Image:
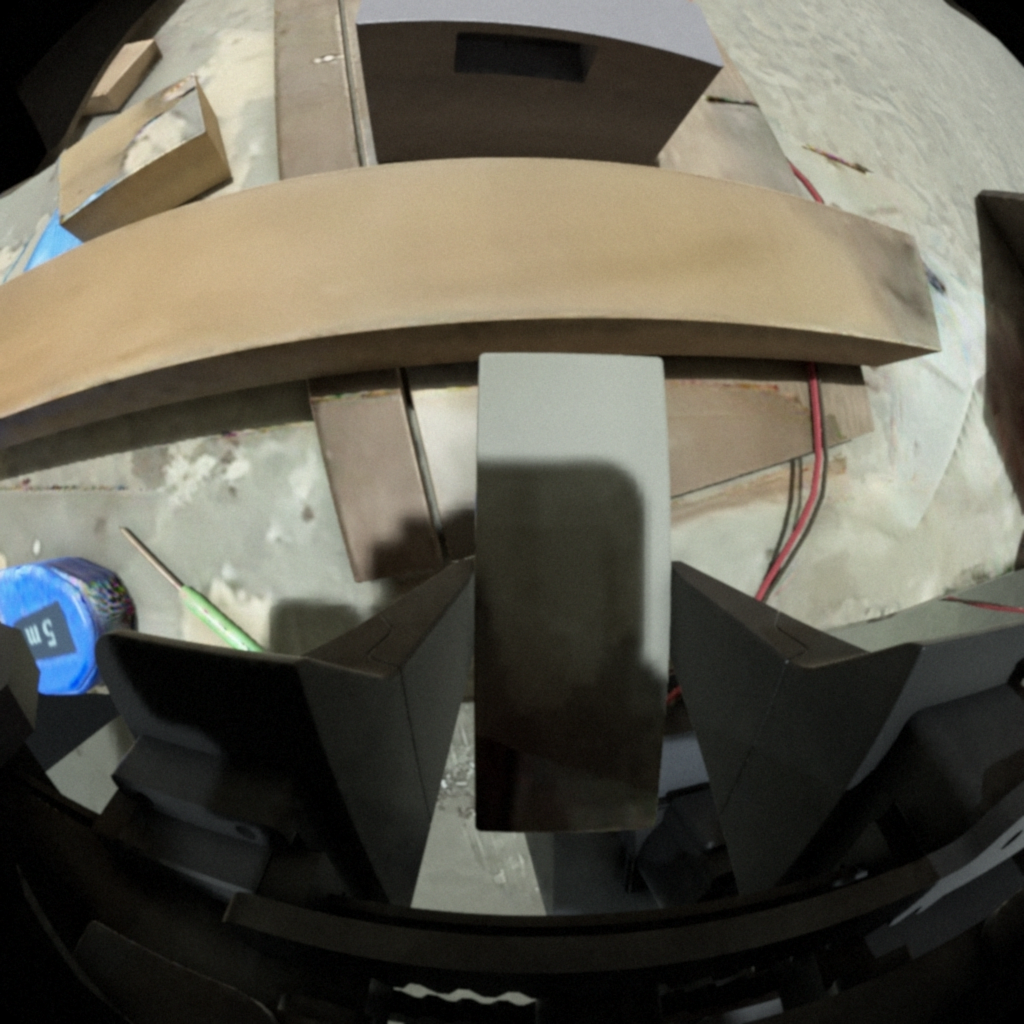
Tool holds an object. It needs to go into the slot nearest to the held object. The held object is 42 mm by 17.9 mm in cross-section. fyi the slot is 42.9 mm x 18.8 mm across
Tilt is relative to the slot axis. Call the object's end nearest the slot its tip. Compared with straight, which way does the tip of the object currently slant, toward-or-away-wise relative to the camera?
Away from the camera
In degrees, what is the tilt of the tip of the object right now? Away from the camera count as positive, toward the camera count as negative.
+9°
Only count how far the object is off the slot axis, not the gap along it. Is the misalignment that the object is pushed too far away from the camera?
Yes
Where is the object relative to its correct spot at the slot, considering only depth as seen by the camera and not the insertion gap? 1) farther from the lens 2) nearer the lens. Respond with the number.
1
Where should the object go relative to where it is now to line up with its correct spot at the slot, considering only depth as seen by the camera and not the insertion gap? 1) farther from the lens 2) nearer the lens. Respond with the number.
2
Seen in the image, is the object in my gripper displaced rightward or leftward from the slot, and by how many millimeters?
Rightward, 6.6 mm
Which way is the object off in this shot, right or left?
It's off to the right.
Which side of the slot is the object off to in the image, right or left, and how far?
Right, 6.6 mm
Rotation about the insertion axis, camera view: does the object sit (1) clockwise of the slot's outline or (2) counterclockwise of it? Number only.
2
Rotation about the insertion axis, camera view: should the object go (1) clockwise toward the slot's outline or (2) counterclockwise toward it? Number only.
1
